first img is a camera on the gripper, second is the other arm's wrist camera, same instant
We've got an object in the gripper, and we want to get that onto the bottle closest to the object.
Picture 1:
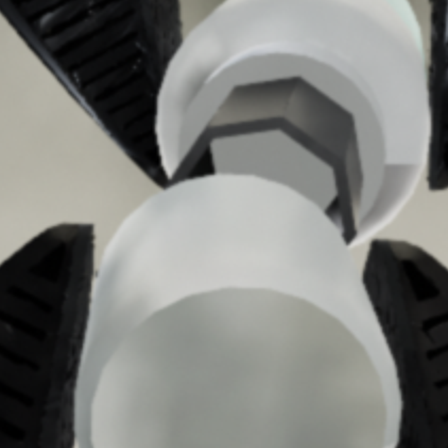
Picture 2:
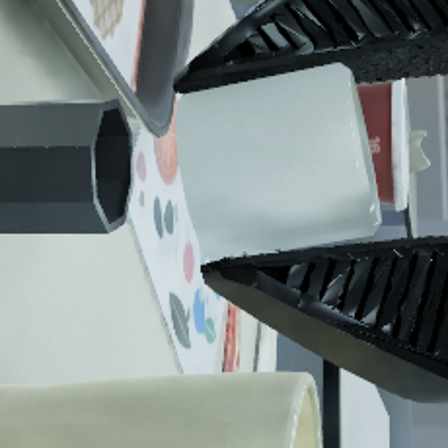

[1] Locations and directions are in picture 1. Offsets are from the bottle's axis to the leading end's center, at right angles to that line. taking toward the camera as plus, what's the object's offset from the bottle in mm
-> -6 mm

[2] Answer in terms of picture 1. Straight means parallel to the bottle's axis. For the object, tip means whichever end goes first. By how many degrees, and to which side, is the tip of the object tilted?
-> 10° to the left

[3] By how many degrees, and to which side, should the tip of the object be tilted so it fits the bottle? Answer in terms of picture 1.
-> 10° to the right

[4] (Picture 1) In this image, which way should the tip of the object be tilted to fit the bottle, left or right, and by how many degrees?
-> Right, 10 degrees
